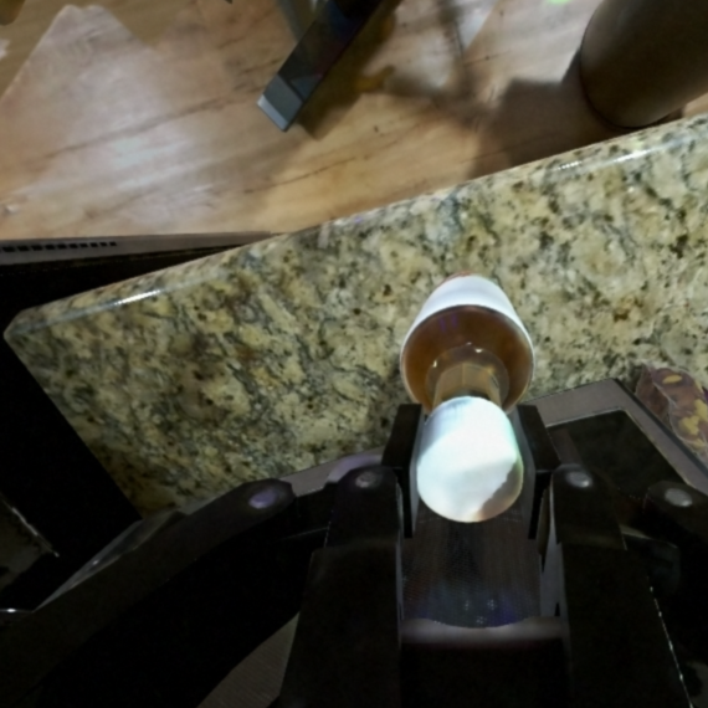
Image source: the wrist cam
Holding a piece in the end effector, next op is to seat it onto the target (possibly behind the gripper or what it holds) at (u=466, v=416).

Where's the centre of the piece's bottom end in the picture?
[467, 438]
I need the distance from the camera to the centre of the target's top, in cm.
13.4 cm
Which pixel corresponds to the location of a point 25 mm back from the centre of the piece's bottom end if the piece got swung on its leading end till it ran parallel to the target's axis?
[468, 486]
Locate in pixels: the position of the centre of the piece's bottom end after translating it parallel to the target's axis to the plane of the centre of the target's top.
[467, 424]
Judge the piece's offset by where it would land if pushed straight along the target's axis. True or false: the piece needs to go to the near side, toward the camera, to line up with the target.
True
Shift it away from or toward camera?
Toward
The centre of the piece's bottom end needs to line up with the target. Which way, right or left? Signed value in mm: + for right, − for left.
-0.3
